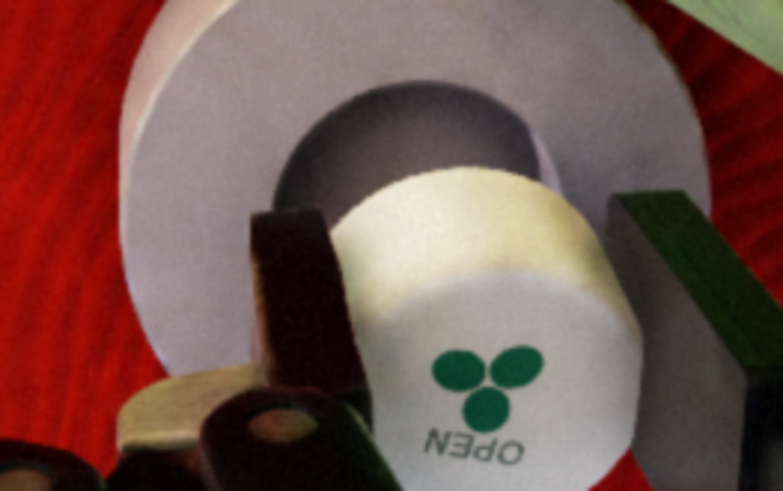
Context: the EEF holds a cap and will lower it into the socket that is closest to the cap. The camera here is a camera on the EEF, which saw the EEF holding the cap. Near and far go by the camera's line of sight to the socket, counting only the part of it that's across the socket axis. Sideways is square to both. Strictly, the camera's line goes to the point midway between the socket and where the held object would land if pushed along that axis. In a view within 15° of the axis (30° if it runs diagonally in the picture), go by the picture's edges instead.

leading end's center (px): [452, 298]
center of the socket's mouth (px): [416, 222]
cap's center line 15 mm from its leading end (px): [482, 387]
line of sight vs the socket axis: 20.7°
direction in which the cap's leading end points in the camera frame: [-0.04, -0.44, 0.90]
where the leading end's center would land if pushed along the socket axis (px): [423, 240]
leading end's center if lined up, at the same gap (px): [444, 279]

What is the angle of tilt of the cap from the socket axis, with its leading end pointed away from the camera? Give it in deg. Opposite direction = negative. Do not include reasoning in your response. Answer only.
-10.0

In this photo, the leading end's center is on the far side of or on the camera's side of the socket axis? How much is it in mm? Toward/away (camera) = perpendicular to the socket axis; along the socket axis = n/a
far side, 2.2 mm

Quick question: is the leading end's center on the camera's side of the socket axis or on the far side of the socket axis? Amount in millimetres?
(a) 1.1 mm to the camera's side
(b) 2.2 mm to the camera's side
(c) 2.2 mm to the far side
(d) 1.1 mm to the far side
c
